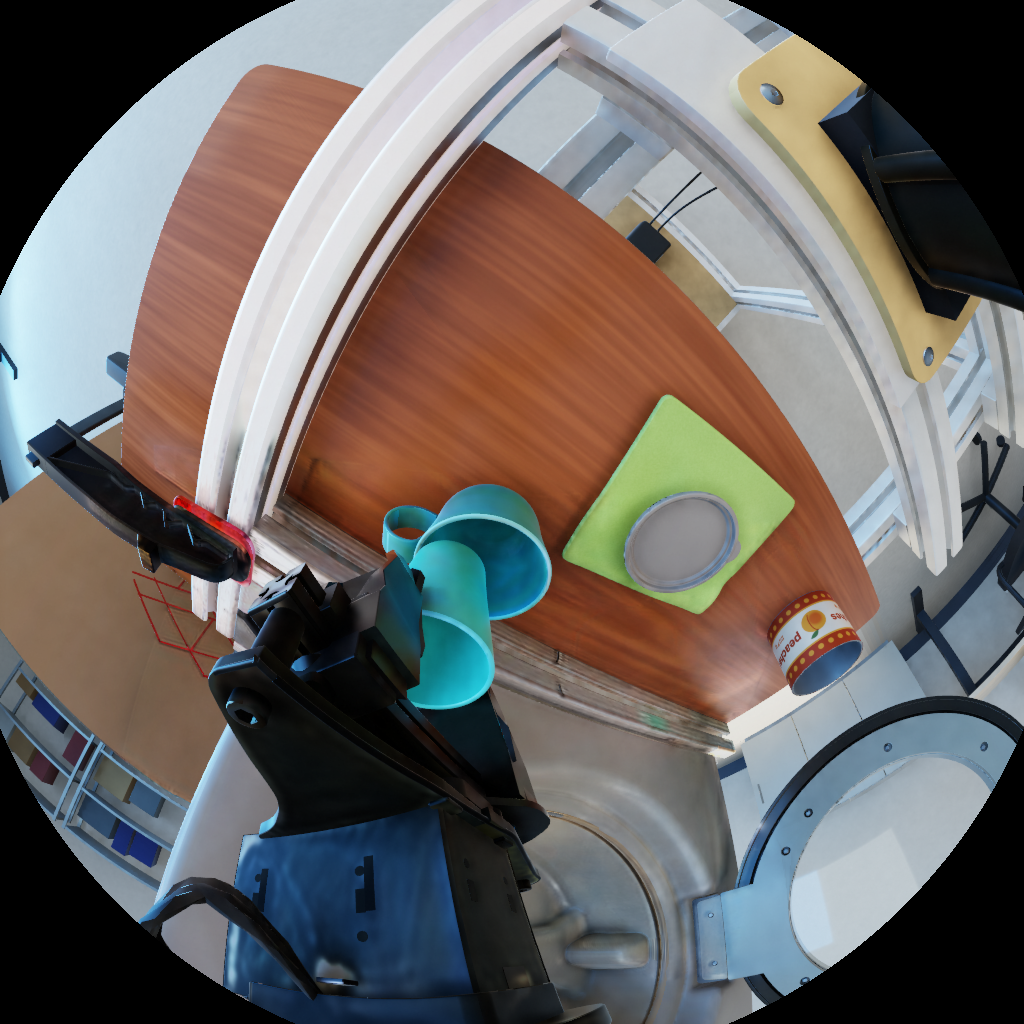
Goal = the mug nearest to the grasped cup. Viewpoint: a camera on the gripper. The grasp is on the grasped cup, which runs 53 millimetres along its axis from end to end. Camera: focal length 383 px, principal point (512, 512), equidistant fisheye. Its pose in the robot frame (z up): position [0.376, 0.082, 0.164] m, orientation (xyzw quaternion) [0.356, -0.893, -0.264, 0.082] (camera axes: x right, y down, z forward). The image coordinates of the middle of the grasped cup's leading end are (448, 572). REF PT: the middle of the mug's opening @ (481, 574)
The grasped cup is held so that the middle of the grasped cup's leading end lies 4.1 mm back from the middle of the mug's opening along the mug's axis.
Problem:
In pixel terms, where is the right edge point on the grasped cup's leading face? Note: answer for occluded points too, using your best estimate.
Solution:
(485, 580)
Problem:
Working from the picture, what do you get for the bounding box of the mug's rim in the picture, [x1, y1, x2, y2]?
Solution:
[417, 519, 546, 618]
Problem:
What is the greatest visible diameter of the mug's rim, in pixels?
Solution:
131 px
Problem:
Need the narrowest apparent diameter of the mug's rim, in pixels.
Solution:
97 px
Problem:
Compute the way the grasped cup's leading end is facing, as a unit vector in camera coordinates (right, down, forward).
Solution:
[0.01, -0.38, 0.92]
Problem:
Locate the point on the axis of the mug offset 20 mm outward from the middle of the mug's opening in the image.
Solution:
(475, 609)
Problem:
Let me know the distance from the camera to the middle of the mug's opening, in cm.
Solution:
16.0 cm
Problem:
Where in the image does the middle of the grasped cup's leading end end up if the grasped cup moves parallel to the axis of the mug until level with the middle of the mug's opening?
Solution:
(450, 565)
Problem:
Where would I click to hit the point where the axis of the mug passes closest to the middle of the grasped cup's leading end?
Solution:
(480, 581)
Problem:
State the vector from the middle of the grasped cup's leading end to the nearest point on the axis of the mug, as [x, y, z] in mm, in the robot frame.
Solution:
[-12.1, -5.6, 0.0]
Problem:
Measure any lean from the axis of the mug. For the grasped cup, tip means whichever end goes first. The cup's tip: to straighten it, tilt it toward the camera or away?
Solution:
Toward, by 10°.
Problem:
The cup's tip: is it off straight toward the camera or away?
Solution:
Away, by 10°.
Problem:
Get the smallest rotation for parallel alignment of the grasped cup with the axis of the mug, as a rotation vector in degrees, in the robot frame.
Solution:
[-8, -5, 0]
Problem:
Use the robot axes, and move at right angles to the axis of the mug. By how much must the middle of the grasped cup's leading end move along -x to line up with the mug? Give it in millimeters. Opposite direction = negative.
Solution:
+12.1
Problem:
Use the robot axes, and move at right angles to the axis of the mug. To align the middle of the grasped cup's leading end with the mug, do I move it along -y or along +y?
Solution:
-y
